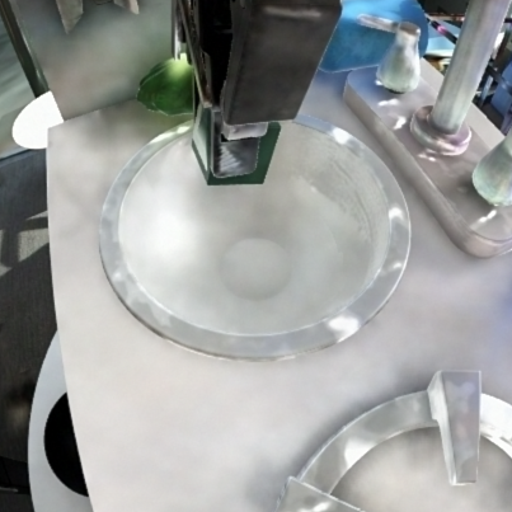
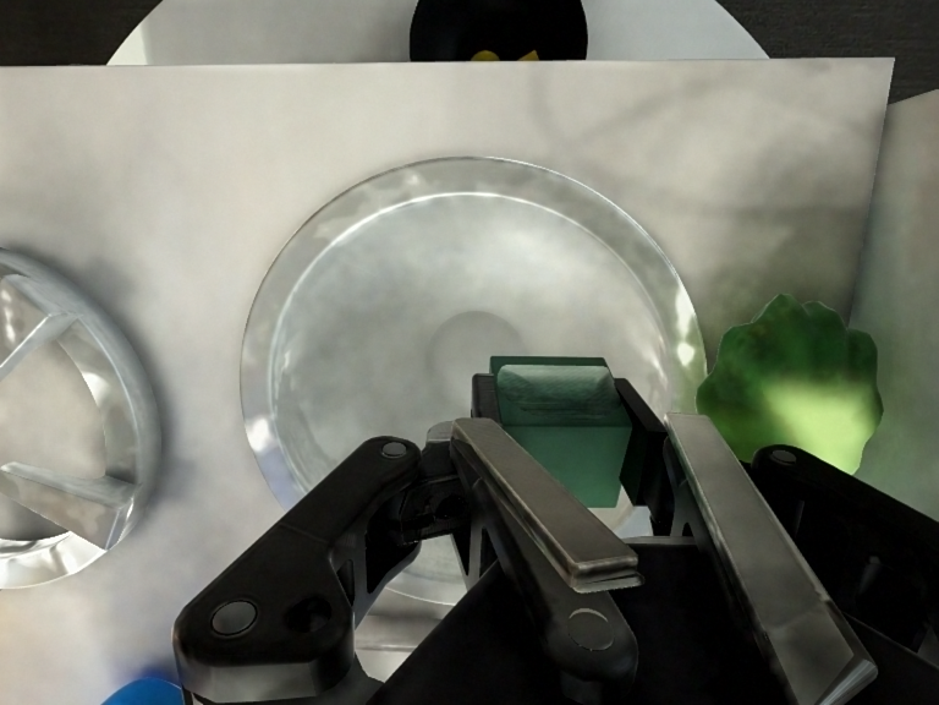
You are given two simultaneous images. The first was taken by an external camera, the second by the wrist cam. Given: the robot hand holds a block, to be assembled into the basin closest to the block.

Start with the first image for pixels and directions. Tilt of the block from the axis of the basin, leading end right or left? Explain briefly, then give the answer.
Leading end at (225, 164)
10 mm back along its center line: (229, 149)
If it were straight, that would be at (224, 151)
The difference has a component of 5.0 px right
At about 1.92 px/mm, that's 5.0 / 1.92 = 2.6 mm
Its rear end leans asin(2.6 / 10) = 15° that way, so its leading end points left
=> left
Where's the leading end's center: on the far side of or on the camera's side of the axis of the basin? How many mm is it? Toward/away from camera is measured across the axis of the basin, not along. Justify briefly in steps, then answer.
The first image: leading end at (225, 164), basin at (254, 204)
The second image: leading end at (542, 395), basin at (466, 404)
Let g be the gap along the axis, d the offset away from the first image's camera, and s the offset to the right in the first image
s ≈ -13.6 mm
In the first image it looks 21.7 mm out along the axis: 0.64 g + 0.77 d + 0.04 s = 21.7
In the second image it looks 24.1 mm across the axis (right is positive): 1.0 d - 0.09 s = 24.1
Solving: g = 7.2 mm, d = 22.9 mm
=> far side, 22.9 mm
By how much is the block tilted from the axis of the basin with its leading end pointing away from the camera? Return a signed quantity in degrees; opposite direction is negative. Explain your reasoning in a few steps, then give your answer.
Leading end at (225, 164)
10 mm back along its center line: (229, 149)
If it were straight, that would be at (224, 151)
The difference has a component of 2.1 px away from the camera
At about 1.28 px/mm, that's 2.1 / 1.28 = 1.6 mm
Its rear end leans asin(1.6 / 10) = 9° that way, so its leading end points towards the camera
=> -9
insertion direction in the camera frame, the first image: [0.04, 0.51, 0.86]
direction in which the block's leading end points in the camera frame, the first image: [-0.21, 0.64, 0.74]
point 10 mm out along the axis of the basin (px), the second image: (464, 414)
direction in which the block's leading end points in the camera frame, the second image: [-0.02, -0.50, 0.86]
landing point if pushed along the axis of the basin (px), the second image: (541, 388)
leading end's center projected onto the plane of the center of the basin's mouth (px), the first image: (226, 173)
